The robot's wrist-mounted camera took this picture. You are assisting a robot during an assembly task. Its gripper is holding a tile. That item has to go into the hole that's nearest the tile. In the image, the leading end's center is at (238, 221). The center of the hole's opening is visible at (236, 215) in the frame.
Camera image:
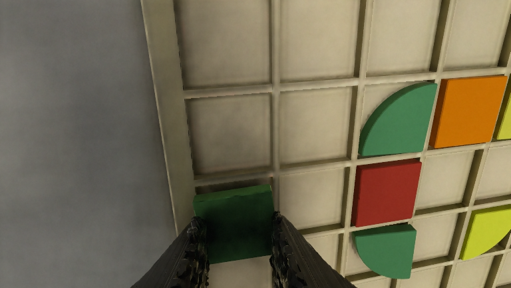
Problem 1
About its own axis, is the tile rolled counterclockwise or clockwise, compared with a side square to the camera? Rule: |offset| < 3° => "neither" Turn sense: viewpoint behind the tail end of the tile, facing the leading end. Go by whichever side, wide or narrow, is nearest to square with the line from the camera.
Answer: Counterclockwise

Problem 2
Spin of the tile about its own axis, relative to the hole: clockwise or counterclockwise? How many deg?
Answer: 6° counterclockwise

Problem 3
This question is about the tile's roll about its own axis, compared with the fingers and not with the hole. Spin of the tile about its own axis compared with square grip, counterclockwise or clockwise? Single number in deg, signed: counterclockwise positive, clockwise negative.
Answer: +8

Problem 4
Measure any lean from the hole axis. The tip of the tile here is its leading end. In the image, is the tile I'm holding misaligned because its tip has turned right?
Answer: Yes

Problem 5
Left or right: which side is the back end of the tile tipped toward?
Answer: Left

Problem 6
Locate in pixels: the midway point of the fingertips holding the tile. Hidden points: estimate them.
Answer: (239, 228)

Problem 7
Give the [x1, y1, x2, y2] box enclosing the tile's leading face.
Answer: [193, 183, 278, 255]

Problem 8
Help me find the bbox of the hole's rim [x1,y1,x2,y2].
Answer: [193, 176, 274, 252]

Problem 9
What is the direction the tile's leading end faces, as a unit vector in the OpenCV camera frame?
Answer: [-0.06, -0.34, 0.94]

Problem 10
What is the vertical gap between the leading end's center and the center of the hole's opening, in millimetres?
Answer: 3.2

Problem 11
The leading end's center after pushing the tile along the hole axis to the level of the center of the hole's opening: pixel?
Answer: (237, 215)

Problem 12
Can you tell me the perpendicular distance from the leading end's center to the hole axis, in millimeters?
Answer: 0.3
